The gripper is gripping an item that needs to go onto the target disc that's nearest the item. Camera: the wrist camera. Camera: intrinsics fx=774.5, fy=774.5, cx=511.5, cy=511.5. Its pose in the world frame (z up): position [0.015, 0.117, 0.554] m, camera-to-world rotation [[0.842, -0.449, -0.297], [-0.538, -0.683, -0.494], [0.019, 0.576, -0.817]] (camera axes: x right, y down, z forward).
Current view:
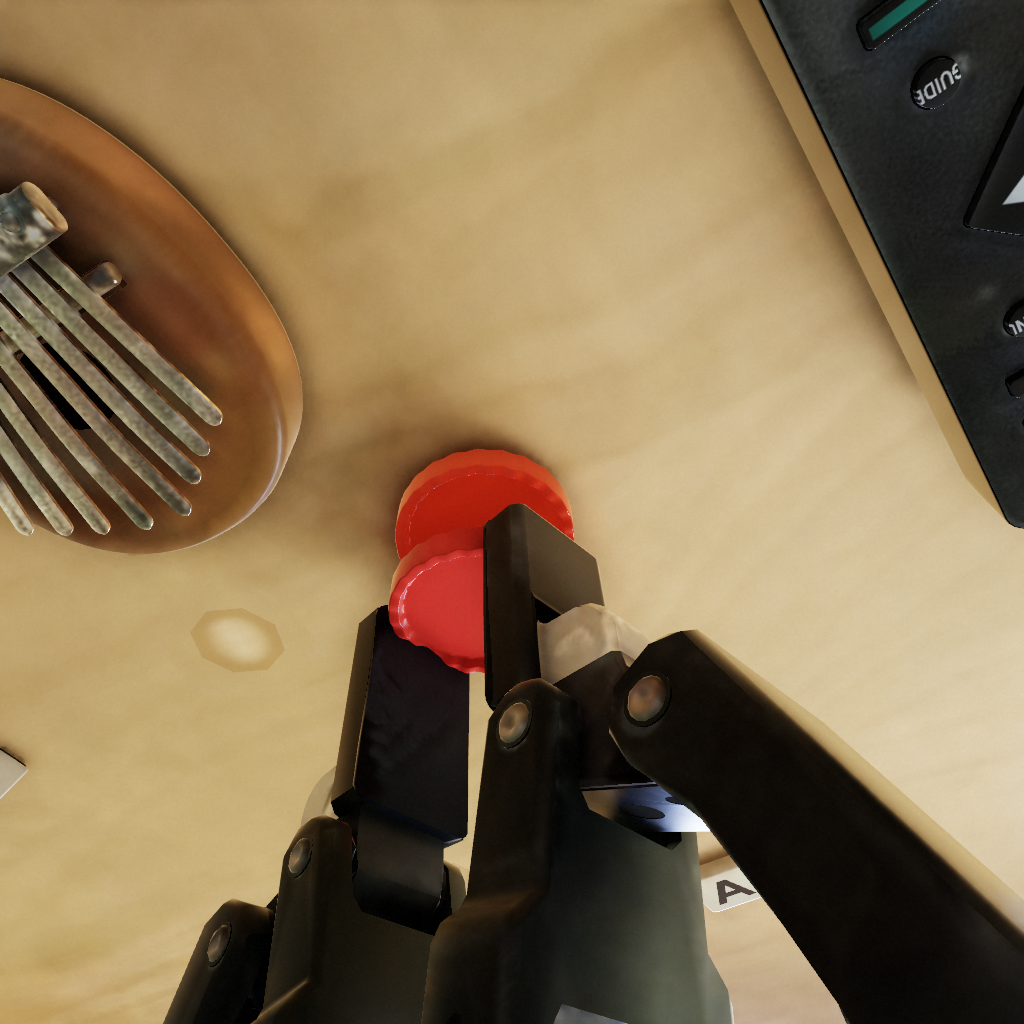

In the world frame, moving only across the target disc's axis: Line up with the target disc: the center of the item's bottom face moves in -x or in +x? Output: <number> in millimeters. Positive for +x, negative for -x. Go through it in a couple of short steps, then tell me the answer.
Move right ≈ 0.5 mm, along [0.82, -0.57, 0.00]
Move away from the camera ≈ -7.9 mm, along [-0.57, -0.82, 0.00]
x: 0.5 × 0.82 + -7.9 × -0.57 = 4.9 mm
Final answer: 4.9

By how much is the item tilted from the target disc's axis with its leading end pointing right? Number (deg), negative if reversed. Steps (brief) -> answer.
Leading end at (481, 591)
10 mm back along its center line: (480, 634)
If it were straight, that would be at (480, 630)
The difference has a component of 0.1 px left
At about 5.94 px/mm, that's 0.1 / 5.94 = 0.0 mm
Its back end leans asin(0.0 / 10) = 0° that way
Final answer: 0

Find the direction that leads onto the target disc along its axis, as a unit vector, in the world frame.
[0.00, 0.00, -1.00]

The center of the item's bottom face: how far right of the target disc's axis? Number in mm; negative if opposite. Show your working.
Leading end at (481, 591), target disc at (484, 542)
Gap along the axis ≈ 4.1 mm
Pushed straight on, it lands at (481, 576)
Its miss has a component of 2.9 px left
Scale that way ≈ 5.56 px/mm
Offset = 2.9 / 5.56 = 0.5 mm
Final answer: -0.5

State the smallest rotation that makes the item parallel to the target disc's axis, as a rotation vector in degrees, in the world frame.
[-4, 3, 0]

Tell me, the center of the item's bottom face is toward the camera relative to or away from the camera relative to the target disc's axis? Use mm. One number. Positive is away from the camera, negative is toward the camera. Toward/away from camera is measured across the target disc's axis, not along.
7.9

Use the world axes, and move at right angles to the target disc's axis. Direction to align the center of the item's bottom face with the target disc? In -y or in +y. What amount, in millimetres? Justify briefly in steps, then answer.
Move right ≈ 0.5 mm, along [0.82, -0.57, 0.00]
Move away from the camera ≈ -7.9 mm, along [-0.57, -0.82, 0.00]
y: 0.5 × -0.57 + -7.9 × -0.82 = 6.2 mm
Final answer: +y, 6.2 mm

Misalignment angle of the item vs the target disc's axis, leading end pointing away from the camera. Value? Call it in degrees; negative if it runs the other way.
-5

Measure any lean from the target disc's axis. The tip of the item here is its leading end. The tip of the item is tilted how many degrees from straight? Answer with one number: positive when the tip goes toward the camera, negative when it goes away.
+5°
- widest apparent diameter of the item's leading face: 178 px
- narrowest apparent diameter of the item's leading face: 123 px
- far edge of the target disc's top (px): (483, 609)
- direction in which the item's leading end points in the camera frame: [-0.01, -0.65, 0.76]
